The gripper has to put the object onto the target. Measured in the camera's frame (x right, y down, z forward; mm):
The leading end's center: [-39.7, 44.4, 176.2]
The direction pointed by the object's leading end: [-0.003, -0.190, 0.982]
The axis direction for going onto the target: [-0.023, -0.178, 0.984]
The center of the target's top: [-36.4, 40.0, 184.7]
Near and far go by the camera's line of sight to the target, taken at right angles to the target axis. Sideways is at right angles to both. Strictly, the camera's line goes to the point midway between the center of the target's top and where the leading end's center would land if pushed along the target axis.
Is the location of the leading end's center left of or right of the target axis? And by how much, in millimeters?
left, 2.0 mm

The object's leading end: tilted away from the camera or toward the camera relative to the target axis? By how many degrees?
toward, 1°

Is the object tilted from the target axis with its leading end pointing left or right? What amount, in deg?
right, 1°

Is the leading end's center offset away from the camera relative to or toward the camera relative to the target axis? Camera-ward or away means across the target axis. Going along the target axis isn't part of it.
away
